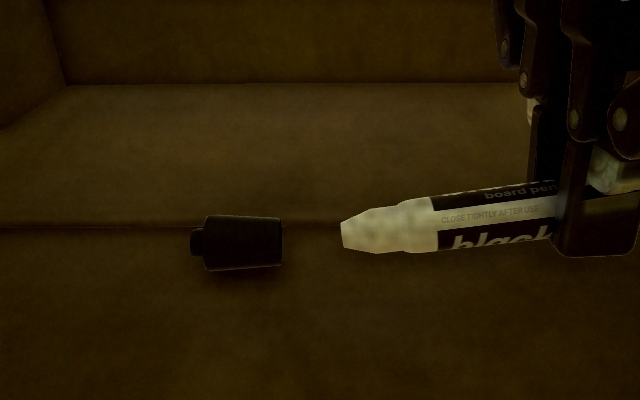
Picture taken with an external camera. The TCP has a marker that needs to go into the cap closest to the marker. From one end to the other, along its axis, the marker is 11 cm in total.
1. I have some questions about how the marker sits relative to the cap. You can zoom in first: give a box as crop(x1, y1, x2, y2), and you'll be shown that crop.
crop(250, 90, 560, 400)
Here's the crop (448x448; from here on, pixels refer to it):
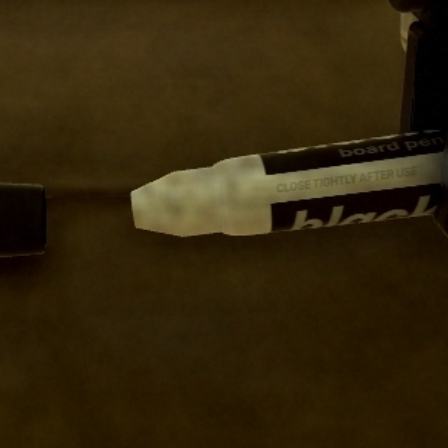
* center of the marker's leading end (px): (133, 209)
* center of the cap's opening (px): (42, 219)
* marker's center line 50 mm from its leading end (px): (364, 180)
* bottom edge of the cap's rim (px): (43, 252)
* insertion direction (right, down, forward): [-1.00, 0.01, -0.02]
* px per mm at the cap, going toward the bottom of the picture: 4.5
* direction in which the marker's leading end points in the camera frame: [-0.99, 0.13, 0.10]
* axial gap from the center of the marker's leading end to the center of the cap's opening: 20.2 mm
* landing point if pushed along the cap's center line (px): (42, 211)
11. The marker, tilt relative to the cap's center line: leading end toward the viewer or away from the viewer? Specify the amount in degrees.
away, 7°
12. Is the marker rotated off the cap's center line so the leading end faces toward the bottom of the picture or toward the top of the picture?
down
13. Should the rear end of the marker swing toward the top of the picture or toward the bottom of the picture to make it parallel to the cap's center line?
down
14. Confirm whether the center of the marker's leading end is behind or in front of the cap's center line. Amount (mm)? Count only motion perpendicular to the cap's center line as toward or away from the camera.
Can't tell exactly from this view: probably between 5.0 mm in front and 13.0 mm behind. A closer look or another angle would help.
